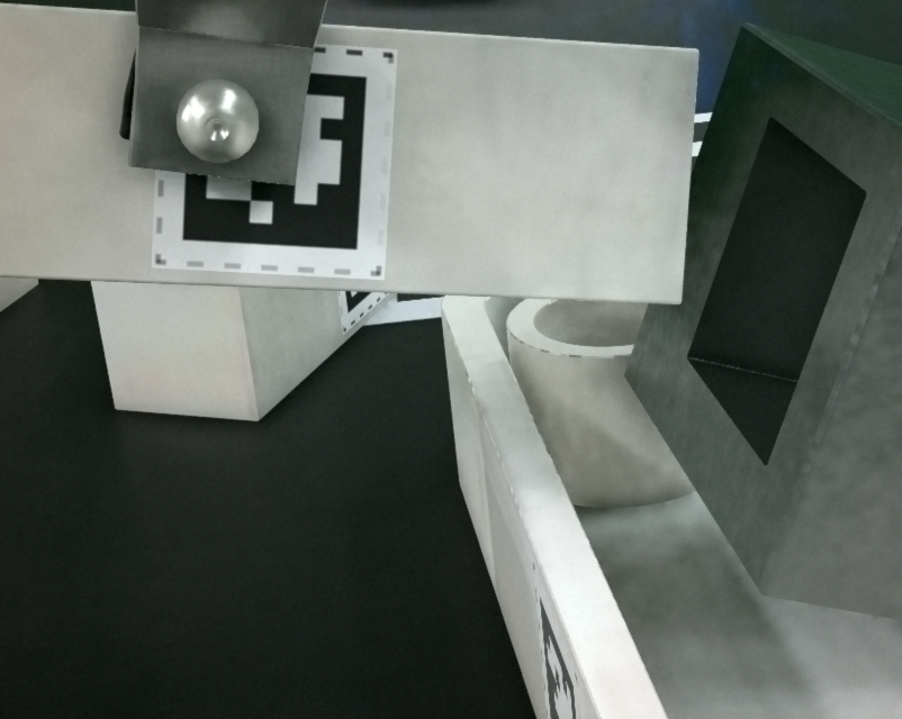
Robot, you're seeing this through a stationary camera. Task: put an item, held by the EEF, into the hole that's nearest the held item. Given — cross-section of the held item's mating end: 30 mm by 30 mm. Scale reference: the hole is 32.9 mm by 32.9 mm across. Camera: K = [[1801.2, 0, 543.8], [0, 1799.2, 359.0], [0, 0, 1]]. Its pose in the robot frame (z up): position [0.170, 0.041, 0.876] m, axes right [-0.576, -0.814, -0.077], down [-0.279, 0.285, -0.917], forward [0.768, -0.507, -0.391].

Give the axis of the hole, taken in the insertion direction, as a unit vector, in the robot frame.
[-0.37, -0.85, -0.37]
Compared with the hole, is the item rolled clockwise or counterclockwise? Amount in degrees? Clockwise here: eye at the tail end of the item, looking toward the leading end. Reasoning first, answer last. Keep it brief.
Across its leading end, its midline runs from (653, 291) to (669, 51)
Matched to the hole, that would run from (647, 285) to (675, 53)
So it's rolled about 13° counterclockwise
Final answer: Counterclockwise, 13 deg
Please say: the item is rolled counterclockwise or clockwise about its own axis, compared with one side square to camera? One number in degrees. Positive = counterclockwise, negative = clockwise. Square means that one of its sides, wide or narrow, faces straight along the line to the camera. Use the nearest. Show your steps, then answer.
Across its leading end, its midline runs from (653, 291) to (669, 51)
Square to the camera, that would run from (654, 291) to (668, 51)
So it's rolled about 2° clockwise
Final answer: -2
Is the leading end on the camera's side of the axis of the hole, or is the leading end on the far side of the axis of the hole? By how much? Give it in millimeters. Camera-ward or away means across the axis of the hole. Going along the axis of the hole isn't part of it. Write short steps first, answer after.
Leading end at (661, 172), hole at (768, 283)
Gap along the axis ≈ 9.5 mm
Pushed straight in, it lands at (730, 189)
Its miss has a component of 59.7 px away from the camera
Scale that way ≈ 3.11 px/mm
Offset = 59.7 / 3.11 = 19.2 mm
Final answer: Far side, 19.2 mm
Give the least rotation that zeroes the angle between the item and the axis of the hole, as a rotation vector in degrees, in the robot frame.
[10, -6, 3]
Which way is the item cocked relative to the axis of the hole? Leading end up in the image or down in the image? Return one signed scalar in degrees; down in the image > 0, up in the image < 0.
-11
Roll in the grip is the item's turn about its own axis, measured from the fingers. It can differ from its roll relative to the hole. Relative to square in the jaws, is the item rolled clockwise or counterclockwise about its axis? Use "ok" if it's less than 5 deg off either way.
Counterclockwise
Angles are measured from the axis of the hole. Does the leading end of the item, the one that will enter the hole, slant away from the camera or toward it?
toward
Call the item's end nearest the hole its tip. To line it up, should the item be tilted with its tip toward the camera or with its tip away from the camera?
Tilt it 6° with its tip away from the camera.
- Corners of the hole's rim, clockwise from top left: (770, 115), (867, 192), (766, 467), (686, 358)
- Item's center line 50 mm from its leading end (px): (257, 150)
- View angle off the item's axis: 77 deg
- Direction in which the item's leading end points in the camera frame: [0.98, 0.03, 0.17]
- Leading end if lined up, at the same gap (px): (694, 265)
